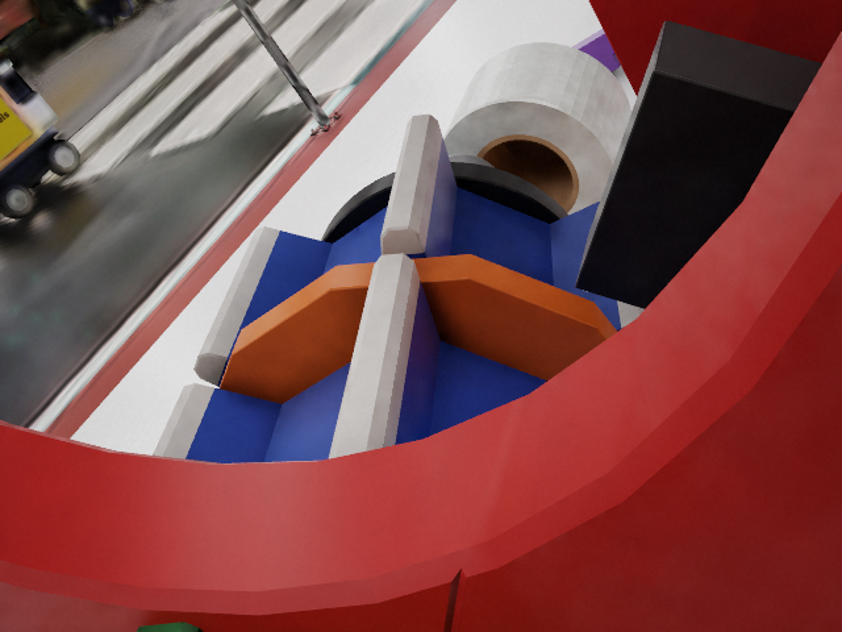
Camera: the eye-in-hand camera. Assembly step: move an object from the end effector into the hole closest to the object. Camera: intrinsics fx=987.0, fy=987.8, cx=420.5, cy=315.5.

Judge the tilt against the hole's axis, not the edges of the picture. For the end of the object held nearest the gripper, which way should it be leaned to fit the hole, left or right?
left
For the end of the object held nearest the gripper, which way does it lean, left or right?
right
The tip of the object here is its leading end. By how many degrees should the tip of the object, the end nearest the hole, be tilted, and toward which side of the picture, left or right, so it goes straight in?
8° to the right
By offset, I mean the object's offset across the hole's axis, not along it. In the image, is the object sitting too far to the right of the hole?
No
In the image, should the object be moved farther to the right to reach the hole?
Yes
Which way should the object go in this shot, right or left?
It should go right.
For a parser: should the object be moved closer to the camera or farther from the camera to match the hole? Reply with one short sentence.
It should be moved closer to the camera.
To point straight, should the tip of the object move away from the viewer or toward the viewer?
toward
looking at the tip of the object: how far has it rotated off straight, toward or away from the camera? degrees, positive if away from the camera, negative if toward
+12°
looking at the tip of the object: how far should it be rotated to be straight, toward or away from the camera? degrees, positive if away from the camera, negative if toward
-12°
